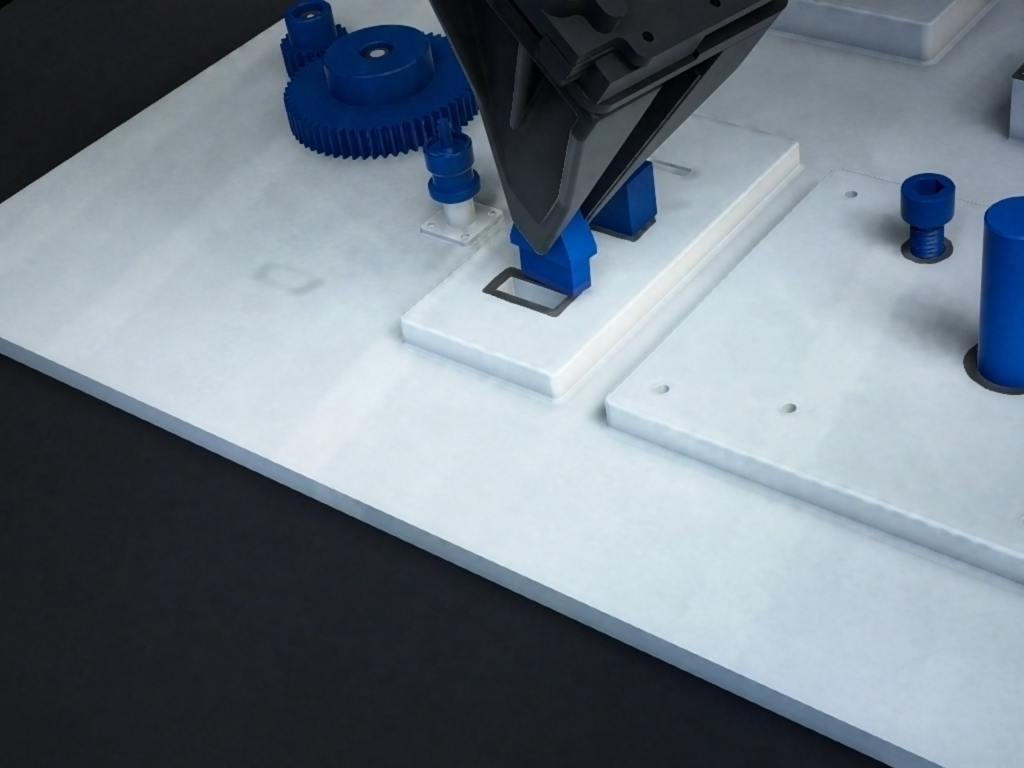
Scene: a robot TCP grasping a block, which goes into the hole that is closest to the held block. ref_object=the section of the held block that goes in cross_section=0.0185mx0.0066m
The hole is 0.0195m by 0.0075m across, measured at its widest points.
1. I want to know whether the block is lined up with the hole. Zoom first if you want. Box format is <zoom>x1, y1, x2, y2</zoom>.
<zoom>450, 170, 660, 380</zoom>
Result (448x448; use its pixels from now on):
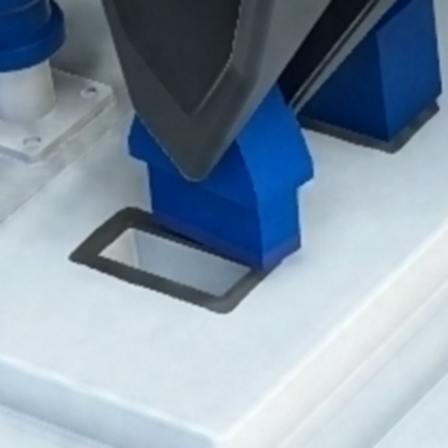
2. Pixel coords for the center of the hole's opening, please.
(174, 258)
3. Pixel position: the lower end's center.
(226, 233)
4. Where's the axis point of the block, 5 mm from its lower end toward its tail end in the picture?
(223, 198)
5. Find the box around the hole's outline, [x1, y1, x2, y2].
[91, 220, 257, 297]
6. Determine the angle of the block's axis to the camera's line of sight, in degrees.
58 degrees
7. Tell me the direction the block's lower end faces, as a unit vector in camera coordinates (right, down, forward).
[0.09, 0.81, 0.58]
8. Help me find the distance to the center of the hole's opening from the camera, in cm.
43.1 cm
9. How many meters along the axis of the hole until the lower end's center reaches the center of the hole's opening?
0.0010 m
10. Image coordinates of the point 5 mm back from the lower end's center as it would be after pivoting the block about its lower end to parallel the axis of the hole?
(221, 200)
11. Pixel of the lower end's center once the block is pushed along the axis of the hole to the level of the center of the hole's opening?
(227, 240)
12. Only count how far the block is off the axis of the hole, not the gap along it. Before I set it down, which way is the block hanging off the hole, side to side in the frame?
Right
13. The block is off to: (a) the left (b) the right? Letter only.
b
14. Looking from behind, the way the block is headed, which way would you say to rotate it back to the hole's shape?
Counterclockwise.
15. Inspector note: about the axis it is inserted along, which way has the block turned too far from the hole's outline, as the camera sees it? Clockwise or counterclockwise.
clockwise
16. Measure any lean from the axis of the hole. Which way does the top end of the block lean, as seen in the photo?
Right
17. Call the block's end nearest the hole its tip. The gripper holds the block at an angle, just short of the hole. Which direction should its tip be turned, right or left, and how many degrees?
Right, 3 degrees
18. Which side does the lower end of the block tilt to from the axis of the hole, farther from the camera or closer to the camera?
Closer
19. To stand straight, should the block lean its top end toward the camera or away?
toward
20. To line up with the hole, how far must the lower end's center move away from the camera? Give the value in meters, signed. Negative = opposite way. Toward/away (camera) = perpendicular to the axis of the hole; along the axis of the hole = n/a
-0.0019
